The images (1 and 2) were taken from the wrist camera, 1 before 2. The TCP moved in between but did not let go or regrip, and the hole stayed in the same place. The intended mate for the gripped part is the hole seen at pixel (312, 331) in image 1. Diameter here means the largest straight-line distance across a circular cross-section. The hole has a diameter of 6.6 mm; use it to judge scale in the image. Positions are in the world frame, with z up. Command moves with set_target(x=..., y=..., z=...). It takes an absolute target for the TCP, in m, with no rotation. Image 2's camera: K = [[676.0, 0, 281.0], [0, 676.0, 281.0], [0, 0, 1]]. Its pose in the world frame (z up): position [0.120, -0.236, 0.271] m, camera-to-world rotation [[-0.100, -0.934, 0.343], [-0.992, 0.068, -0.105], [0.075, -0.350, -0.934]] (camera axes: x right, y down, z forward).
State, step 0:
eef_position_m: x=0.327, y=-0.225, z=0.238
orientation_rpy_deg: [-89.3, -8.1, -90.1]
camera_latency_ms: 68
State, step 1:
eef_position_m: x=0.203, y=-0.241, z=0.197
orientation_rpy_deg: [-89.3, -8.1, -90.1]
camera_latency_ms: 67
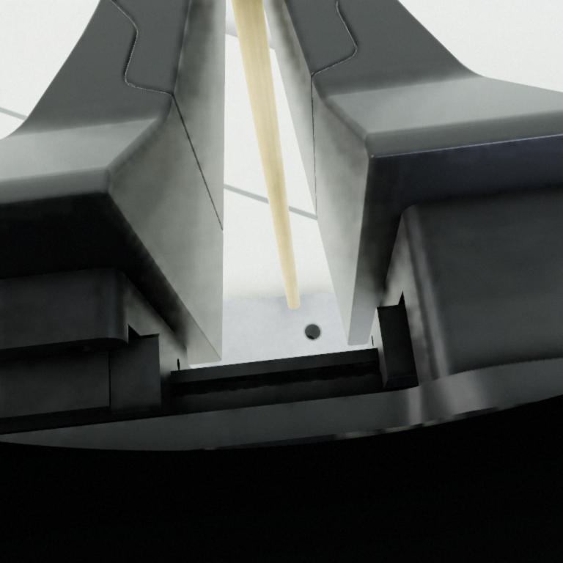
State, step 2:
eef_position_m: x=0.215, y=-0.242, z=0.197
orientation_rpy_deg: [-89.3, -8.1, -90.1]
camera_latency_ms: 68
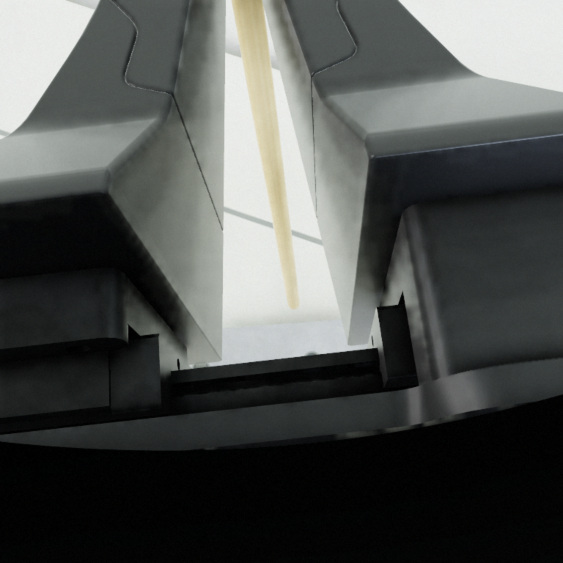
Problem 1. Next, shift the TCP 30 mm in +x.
set_target(x=0.245, y=-0.242, z=0.197)
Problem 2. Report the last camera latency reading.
68 ms
